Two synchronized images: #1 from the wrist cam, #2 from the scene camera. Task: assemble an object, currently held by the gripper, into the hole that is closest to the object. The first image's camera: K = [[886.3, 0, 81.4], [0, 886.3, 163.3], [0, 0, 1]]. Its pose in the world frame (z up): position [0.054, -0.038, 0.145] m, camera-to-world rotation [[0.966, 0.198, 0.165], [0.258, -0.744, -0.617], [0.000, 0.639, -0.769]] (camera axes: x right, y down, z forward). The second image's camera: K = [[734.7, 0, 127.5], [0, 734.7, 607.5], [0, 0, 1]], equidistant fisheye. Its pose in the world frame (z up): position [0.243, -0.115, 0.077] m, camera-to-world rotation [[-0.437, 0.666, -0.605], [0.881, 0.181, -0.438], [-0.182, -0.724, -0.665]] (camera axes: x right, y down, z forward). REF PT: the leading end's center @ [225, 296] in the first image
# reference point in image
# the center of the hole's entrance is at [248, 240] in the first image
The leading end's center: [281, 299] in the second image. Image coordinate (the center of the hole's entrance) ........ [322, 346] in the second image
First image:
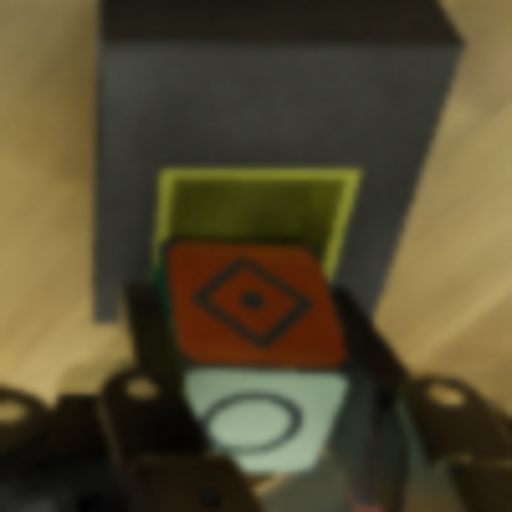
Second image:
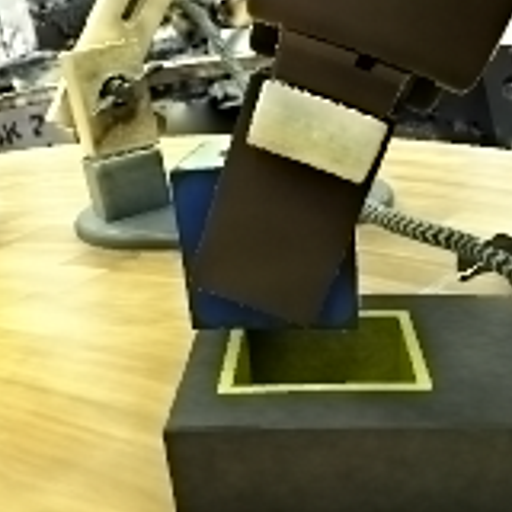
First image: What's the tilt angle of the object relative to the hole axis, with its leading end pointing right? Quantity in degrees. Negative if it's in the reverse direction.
-1
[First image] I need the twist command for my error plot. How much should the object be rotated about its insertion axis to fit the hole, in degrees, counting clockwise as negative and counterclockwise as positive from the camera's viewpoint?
4°
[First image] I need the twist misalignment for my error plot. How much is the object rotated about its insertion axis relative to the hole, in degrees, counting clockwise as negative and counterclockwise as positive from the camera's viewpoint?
-4°
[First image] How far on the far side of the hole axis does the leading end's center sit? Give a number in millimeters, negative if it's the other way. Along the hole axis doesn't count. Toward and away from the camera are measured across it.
5.9
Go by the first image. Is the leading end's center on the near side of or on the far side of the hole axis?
Far side
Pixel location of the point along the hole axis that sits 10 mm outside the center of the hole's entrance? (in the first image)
[256, 278]
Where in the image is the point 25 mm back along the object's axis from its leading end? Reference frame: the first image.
[246, 403]
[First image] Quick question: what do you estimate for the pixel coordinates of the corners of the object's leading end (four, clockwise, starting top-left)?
[160, 238], [317, 245], [282, 348], [141, 342]
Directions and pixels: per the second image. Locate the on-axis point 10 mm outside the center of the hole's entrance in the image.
[319, 297]
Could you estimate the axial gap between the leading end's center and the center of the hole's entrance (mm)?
8.0 mm
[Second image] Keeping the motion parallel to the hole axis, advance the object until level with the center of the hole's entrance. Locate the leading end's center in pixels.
[285, 338]
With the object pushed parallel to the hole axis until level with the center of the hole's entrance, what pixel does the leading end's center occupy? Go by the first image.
[220, 266]
